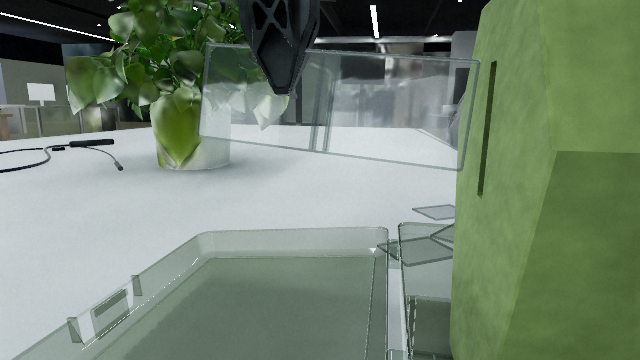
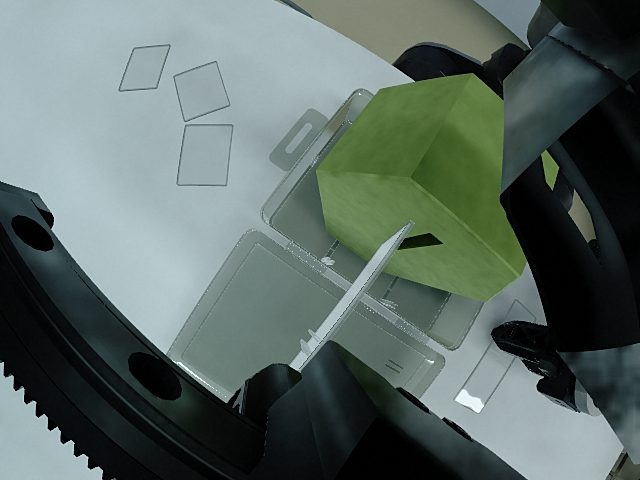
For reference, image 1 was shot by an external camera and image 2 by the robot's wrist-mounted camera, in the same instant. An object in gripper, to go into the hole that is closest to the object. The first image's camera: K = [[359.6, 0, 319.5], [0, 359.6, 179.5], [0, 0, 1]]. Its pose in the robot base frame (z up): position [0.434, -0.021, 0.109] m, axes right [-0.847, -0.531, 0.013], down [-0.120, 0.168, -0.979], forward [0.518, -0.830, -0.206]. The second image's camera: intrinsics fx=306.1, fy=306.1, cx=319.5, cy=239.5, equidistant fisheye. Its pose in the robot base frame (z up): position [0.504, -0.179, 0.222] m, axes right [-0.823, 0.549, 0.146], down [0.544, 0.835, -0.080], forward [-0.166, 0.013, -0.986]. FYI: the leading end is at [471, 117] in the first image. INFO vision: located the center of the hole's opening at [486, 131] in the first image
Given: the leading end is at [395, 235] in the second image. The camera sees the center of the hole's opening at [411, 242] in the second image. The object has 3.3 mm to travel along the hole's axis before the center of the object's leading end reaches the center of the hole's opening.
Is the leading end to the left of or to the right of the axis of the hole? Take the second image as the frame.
left
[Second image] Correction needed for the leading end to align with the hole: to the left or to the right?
right
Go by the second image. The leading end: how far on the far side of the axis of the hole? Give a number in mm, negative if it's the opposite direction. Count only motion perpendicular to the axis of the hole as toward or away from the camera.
-7.1
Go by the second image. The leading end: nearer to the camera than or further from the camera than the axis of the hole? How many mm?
nearer, 7.1 mm
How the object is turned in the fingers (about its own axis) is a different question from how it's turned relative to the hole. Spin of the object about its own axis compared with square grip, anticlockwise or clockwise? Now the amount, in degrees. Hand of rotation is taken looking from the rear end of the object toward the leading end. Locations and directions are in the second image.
anticlockwise, 8°
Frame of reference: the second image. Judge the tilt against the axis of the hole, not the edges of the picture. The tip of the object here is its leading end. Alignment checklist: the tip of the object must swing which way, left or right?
left
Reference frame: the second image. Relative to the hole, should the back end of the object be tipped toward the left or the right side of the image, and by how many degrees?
Toward the right side, 3 degrees
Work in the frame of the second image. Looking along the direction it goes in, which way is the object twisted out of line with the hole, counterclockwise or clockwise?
It's twisted 8° counterclockwise out of line.
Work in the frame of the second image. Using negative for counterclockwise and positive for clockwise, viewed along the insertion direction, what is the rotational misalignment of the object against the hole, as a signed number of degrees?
-8°
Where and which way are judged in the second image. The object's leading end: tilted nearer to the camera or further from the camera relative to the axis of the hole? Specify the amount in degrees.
further, 6°
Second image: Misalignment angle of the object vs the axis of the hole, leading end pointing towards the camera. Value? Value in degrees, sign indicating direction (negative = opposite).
-6
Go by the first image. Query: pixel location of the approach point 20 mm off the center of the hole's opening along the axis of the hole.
[424, 130]
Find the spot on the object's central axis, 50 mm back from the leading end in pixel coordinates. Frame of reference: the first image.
[336, 103]
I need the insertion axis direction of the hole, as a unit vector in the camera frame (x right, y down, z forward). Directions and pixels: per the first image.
[0.98, 0.05, -0.18]
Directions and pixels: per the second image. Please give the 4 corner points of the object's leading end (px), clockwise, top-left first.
[380, 244], [410, 219], [415, 223], [383, 247]
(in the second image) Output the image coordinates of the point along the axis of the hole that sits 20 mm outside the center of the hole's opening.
[387, 281]
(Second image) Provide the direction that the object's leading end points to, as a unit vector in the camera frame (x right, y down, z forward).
[0.61, -0.76, 0.23]
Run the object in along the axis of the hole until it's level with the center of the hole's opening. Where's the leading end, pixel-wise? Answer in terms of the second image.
[399, 229]
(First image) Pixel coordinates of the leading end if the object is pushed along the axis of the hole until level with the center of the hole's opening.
[481, 117]
